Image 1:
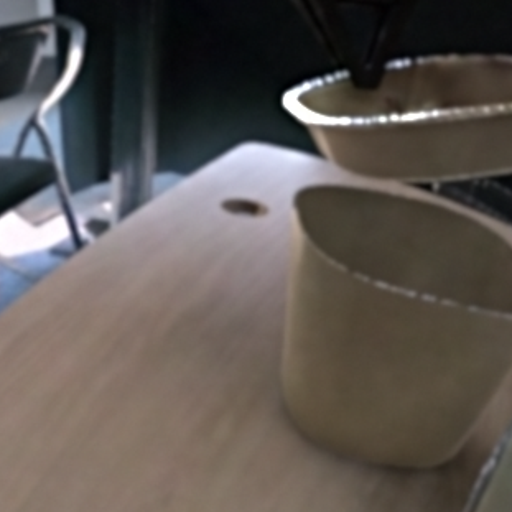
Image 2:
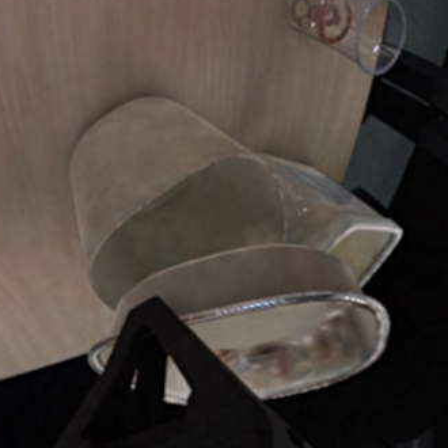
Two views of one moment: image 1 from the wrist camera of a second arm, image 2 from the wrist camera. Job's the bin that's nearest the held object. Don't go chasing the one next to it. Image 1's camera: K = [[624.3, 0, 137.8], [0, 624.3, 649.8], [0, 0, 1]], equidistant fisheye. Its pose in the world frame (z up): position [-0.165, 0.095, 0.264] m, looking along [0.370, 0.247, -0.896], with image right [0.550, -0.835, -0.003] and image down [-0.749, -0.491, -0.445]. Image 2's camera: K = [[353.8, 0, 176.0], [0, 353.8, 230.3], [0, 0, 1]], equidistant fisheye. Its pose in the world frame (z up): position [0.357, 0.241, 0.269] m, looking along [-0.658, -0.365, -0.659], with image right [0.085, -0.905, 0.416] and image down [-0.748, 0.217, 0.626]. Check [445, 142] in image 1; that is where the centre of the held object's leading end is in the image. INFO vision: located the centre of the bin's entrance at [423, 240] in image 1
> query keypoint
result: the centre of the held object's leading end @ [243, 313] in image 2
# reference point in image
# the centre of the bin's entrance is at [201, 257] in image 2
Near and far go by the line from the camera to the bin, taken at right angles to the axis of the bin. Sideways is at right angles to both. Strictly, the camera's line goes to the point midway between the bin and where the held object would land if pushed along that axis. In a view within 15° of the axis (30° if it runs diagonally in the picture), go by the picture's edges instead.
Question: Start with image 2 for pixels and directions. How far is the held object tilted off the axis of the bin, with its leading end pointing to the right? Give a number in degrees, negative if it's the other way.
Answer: 25

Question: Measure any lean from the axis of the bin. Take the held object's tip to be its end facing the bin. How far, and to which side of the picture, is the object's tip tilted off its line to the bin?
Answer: 25° to the right

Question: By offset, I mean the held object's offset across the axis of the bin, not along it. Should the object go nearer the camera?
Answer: No

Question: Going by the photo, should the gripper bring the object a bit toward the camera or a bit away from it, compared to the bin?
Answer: A bit away from the camera, 12.7 mm.
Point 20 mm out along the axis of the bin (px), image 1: [432, 209]
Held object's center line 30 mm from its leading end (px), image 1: [432, 90]
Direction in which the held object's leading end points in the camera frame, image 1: [0.42, 0.49, 0.77]
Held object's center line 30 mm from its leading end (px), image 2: [248, 362]
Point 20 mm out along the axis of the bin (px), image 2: [215, 277]
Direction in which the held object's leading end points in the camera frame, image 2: [-0.01, -0.76, 0.65]
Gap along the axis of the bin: 58.4 mm
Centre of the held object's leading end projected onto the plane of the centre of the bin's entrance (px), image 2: [197, 246]
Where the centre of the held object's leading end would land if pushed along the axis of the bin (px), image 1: [419, 231]
